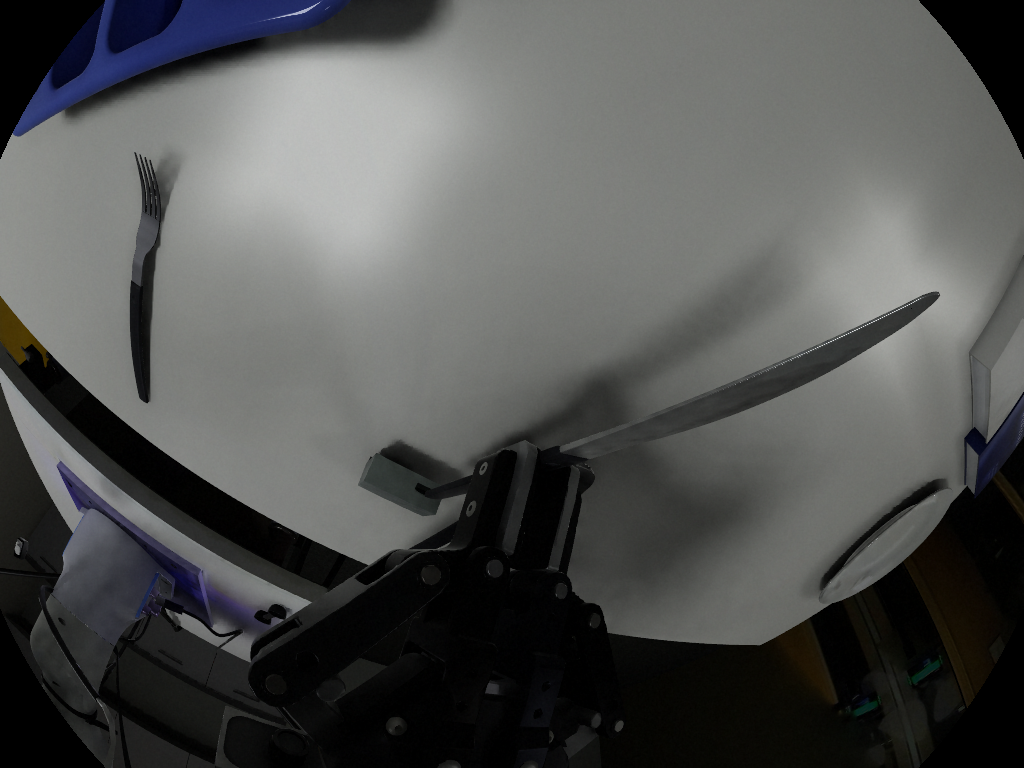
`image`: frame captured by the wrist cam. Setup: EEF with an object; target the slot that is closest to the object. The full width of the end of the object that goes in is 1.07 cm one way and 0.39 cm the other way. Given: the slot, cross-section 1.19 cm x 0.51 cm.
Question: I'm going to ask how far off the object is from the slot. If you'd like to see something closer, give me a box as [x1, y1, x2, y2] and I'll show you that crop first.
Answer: [380, 450, 480, 550]
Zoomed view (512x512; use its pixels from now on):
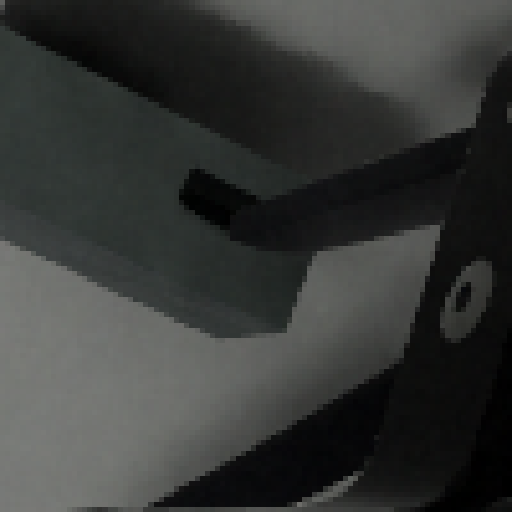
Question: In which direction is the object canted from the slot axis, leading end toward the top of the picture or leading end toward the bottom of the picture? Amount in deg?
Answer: 0 deg
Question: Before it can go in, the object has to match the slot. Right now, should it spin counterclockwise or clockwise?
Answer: clockwise
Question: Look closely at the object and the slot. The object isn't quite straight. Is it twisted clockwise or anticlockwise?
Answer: anticlockwise
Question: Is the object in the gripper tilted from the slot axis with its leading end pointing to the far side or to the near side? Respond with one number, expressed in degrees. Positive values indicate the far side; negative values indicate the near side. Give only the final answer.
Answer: -5
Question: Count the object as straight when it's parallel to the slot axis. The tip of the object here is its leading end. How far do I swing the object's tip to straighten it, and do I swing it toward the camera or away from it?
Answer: 5°, away from the camera
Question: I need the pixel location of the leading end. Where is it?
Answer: (266, 235)
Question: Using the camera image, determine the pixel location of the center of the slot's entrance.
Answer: (230, 208)
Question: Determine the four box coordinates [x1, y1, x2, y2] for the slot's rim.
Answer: [180, 168, 282, 243]
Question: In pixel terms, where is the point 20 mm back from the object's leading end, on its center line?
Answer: (346, 214)
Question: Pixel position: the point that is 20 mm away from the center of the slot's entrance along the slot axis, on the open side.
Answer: (289, 190)
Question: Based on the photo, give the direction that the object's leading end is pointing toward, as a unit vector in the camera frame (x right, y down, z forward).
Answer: [-0.57, 0.35, 0.75]
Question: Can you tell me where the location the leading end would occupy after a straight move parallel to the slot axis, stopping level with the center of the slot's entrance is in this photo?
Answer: (241, 241)
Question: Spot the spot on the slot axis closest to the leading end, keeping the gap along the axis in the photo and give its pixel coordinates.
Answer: (256, 200)
